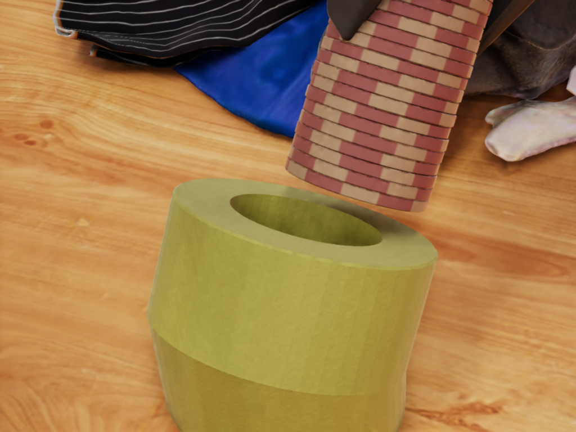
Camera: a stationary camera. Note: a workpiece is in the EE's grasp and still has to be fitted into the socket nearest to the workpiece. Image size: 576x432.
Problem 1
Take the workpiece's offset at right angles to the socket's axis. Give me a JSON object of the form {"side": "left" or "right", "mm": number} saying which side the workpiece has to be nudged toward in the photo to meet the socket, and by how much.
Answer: {"side": "left", "mm": 10}
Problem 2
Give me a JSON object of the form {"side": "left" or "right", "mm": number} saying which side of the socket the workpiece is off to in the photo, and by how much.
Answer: {"side": "right", "mm": 10}
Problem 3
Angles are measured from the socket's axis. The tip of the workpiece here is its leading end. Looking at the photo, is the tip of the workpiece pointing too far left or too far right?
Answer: It's pointing too far left.
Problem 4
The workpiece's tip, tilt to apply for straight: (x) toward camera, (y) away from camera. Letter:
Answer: y
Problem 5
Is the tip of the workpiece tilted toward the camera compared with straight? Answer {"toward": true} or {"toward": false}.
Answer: {"toward": true}
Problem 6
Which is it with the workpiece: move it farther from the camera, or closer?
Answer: Move it closer to the camera, 10 mm.
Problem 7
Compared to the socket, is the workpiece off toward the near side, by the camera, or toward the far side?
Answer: Toward the far side, 10 mm.
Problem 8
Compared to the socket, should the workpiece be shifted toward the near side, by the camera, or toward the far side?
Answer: Toward the near side, 10 mm.
